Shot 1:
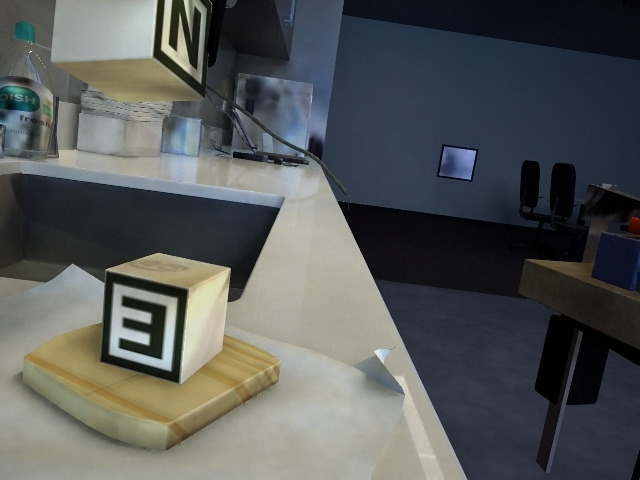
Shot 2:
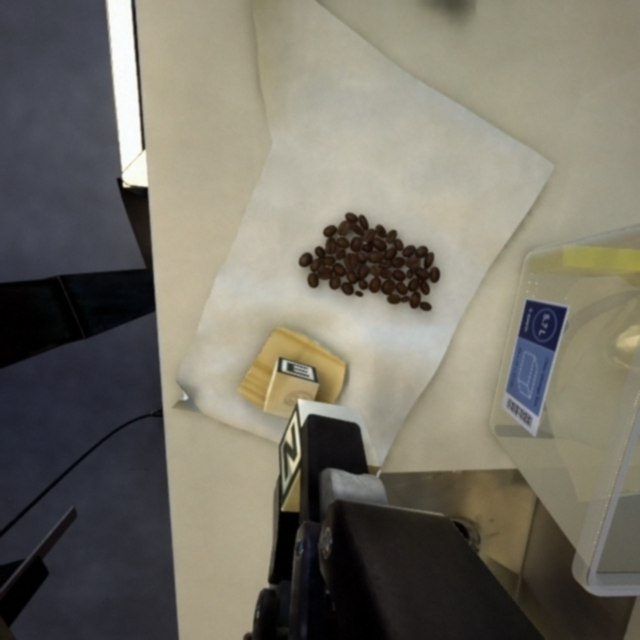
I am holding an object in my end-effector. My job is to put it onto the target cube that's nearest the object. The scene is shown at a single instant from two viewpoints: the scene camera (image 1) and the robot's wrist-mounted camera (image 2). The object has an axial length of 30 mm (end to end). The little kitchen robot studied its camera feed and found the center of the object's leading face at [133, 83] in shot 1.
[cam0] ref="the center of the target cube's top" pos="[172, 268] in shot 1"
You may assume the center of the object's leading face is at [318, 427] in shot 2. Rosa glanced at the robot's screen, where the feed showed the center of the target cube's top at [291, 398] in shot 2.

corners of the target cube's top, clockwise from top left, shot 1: [102, 268], [157, 252], [232, 267], [190, 287]
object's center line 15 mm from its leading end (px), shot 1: [138, 31]
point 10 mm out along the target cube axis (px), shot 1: [174, 238]
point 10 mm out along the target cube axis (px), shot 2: [291, 406]
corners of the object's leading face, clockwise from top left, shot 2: [297, 397], [359, 408], [336, 453], [278, 446]
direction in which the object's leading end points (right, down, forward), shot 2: [-0.15, -0.45, 0.88]
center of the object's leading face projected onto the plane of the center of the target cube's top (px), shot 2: [310, 380]
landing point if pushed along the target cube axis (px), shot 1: [120, 273]
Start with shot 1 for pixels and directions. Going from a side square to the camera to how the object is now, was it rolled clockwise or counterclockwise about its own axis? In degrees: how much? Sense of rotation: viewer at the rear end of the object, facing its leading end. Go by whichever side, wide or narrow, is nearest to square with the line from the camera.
35° clockwise
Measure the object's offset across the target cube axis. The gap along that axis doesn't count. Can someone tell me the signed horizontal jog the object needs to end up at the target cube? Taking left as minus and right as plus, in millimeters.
+15.0 mm
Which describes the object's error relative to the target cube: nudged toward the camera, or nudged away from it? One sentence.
It's nudged toward the camera.
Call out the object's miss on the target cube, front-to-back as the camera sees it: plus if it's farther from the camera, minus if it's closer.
-8.6 mm
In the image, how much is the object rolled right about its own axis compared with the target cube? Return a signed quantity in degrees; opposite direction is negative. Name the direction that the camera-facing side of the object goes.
0
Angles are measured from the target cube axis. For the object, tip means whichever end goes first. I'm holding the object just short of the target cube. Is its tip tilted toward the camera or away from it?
Toward the camera.
